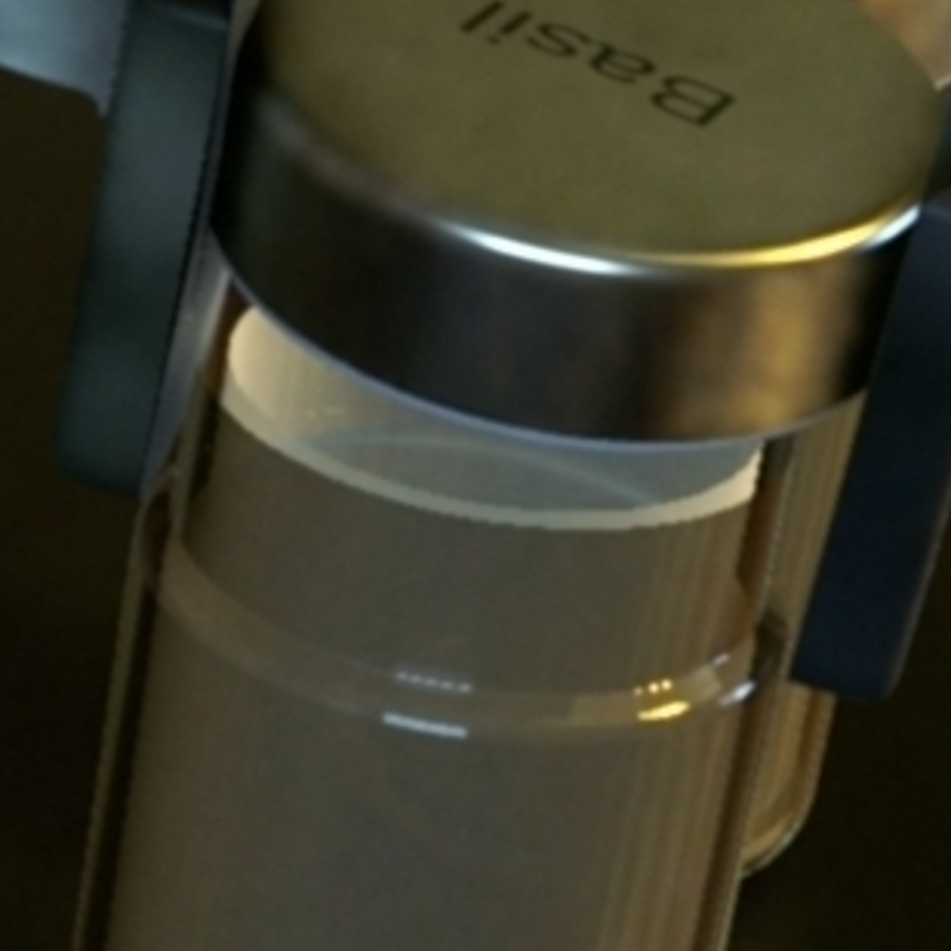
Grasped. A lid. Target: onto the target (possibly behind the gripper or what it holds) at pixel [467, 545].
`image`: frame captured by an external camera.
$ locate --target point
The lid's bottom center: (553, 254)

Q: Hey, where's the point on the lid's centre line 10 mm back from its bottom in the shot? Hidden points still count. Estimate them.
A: (584, 117)

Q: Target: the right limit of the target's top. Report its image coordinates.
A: (790, 603)

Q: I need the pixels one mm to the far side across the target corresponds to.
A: 6.9

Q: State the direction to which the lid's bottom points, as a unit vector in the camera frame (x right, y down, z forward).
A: [-0.10, 0.81, 0.58]

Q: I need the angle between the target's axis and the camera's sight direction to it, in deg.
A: 63°

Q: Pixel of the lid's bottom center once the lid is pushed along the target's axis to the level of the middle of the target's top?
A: (486, 618)

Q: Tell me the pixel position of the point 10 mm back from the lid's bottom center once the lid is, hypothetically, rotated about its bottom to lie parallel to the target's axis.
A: (580, 108)

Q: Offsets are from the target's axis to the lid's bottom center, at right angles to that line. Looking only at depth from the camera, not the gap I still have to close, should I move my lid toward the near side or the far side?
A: Toward the far side.

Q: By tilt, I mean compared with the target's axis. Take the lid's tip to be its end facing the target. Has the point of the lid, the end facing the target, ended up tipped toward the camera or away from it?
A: Away from it

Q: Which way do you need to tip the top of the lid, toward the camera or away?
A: away

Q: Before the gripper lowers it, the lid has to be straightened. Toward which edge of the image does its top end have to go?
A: Left

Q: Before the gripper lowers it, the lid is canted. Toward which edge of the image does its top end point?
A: Right
